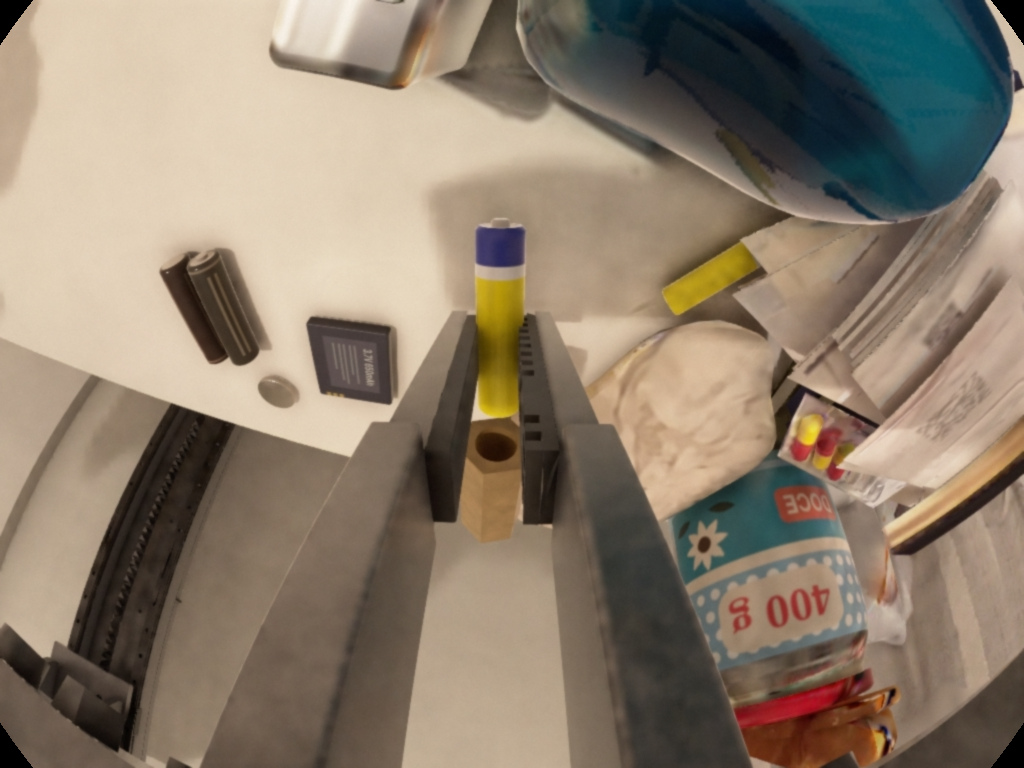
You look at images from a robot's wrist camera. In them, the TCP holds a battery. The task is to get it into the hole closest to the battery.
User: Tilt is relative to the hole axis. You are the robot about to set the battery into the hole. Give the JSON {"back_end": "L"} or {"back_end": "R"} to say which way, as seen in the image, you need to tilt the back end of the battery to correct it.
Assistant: {"back_end": "R"}
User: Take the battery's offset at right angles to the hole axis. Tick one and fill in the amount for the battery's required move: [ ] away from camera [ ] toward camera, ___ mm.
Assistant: Toward camera, 2.2 mm
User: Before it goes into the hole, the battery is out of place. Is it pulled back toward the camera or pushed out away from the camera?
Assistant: Pushed out
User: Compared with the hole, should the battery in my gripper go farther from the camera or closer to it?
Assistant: It should go closer to the camera.
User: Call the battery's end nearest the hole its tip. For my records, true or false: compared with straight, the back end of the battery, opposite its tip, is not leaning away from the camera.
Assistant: False
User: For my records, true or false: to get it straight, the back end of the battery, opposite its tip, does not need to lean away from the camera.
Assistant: True
